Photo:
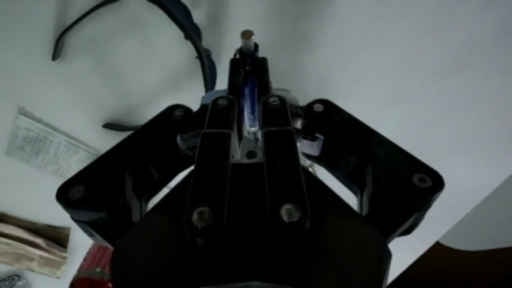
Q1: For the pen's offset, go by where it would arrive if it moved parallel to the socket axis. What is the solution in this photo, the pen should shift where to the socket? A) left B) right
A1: A
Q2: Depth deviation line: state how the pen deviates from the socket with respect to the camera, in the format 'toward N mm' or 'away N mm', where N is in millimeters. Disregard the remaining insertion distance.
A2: away 4 mm
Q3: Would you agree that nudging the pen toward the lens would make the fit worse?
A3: No
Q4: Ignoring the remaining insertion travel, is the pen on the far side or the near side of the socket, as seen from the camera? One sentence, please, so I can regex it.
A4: It is on the far side.
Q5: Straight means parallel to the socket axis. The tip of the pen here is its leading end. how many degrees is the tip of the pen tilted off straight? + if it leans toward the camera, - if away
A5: -16°
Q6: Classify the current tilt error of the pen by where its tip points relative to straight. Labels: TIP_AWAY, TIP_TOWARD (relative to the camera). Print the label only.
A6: TIP_AWAY
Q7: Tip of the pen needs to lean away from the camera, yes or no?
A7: No
